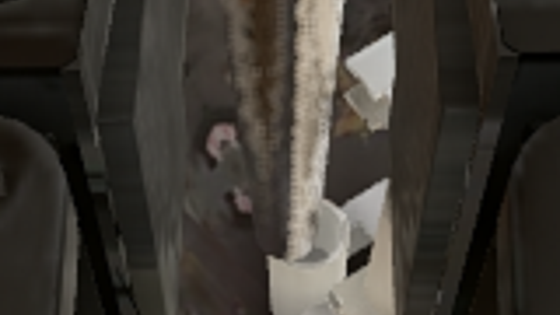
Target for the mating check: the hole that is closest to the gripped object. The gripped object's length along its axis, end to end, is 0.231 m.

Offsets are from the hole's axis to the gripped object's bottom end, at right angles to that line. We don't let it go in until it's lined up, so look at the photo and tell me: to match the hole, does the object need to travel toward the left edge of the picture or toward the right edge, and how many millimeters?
Toward the right edge, 5.2 mm
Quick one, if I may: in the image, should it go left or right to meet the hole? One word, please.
right
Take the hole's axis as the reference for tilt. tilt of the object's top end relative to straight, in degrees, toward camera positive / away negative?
+11°
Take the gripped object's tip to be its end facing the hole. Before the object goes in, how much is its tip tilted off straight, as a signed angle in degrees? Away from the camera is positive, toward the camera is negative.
+11°
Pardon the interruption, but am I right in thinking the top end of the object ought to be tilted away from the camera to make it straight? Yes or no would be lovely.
Yes
